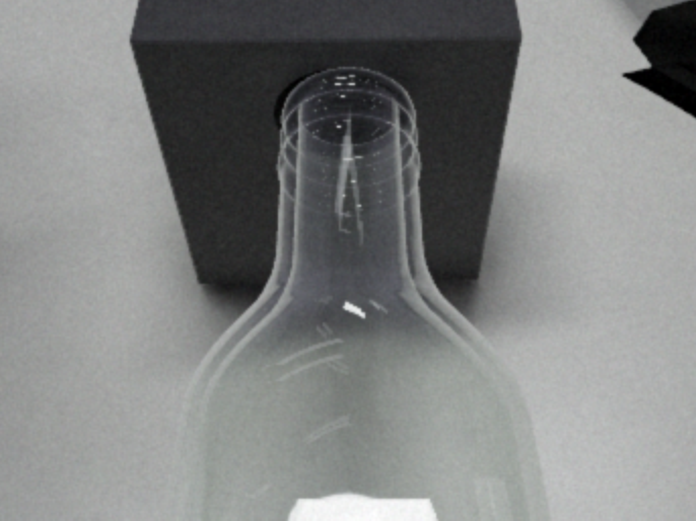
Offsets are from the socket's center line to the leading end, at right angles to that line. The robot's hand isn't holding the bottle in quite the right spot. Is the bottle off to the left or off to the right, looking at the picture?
It's off to the right.
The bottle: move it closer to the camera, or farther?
Farther
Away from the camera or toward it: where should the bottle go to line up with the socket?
Away from it
